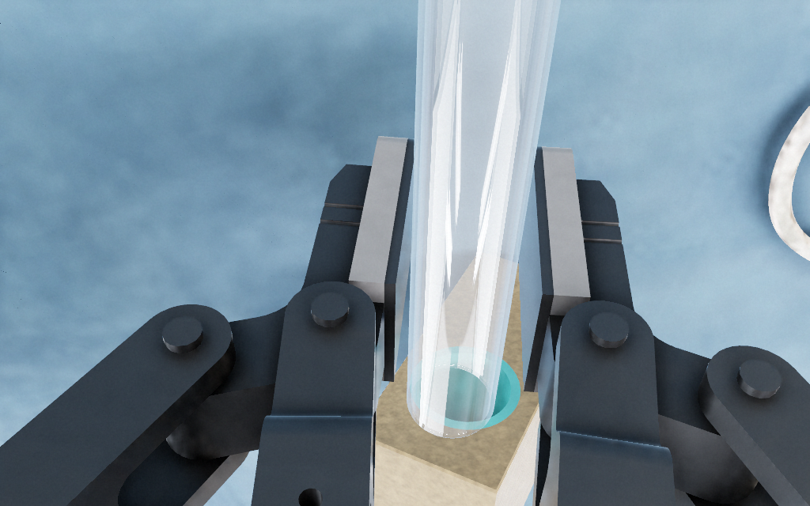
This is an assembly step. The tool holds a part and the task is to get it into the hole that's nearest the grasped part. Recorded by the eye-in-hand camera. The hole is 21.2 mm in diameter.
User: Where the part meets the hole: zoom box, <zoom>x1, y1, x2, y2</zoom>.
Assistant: <zoom>240, 46, 700, 506</zoom>
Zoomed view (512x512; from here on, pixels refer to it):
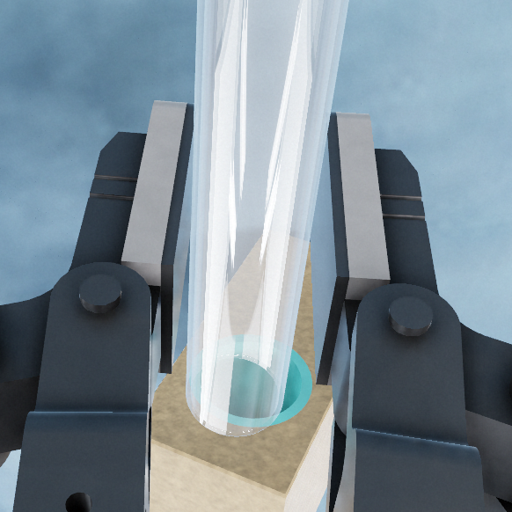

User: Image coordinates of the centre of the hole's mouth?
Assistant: (250, 378)

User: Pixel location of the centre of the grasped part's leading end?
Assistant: (234, 394)

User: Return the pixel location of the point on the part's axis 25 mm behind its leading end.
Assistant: (241, 317)

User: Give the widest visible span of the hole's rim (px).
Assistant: 102

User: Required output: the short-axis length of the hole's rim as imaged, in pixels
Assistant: 76

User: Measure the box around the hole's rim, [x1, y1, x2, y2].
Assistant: [199, 341, 301, 418]

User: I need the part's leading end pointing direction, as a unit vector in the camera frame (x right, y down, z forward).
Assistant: [-0.01, 0.69, 0.72]

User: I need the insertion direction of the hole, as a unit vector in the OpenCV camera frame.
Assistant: [-0.02, 0.78, 0.63]

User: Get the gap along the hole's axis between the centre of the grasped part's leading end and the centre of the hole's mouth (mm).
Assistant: 1.6

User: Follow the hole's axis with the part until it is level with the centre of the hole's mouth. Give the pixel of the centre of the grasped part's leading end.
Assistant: (234, 400)

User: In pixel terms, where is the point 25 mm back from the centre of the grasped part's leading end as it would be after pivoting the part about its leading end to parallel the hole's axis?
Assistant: (241, 304)

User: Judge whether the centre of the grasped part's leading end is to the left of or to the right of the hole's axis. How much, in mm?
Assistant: 3.0 mm left

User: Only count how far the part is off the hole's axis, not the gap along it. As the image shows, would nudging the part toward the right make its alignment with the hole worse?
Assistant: No

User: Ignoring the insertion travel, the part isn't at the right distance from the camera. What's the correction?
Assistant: Move it farther from the camera.

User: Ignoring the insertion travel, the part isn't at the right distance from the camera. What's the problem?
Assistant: It's too close to the camera.

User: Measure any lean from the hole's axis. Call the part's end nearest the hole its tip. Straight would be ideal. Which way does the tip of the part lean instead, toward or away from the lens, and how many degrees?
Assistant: Away from the lens, 7°

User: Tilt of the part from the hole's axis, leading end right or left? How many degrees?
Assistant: 1° left
